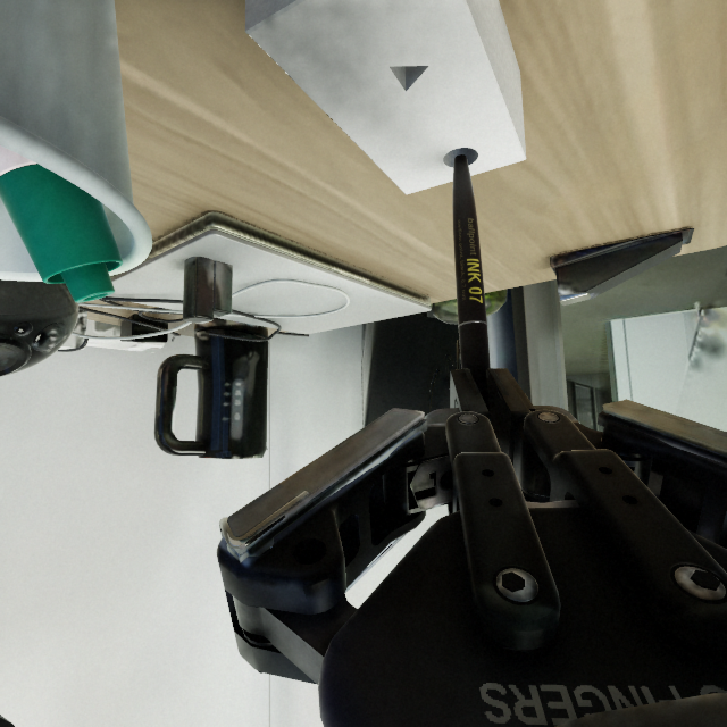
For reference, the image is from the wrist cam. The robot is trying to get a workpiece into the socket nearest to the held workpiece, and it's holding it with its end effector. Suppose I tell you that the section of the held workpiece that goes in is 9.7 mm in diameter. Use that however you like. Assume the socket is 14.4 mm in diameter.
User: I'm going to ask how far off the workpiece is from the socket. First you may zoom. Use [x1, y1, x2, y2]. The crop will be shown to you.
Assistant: [400, 120, 520, 240]
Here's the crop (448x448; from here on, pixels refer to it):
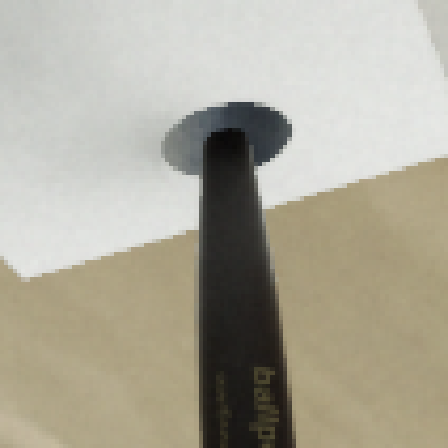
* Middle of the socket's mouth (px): (226, 141)
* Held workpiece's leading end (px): (225, 144)
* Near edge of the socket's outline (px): (224, 103)
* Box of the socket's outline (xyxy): [161, 102, 291, 177]
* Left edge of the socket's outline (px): (161, 151)
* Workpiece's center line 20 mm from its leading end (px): (237, 302)
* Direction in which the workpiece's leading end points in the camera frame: [-0.01, -0.97, 0.24]
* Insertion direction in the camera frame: [-0.02, -0.99, 0.13]
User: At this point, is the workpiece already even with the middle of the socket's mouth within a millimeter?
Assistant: Yes
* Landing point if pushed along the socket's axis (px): (225, 141)
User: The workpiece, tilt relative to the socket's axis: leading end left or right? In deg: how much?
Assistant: 1 deg left
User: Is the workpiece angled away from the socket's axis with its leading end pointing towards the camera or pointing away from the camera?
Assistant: Away
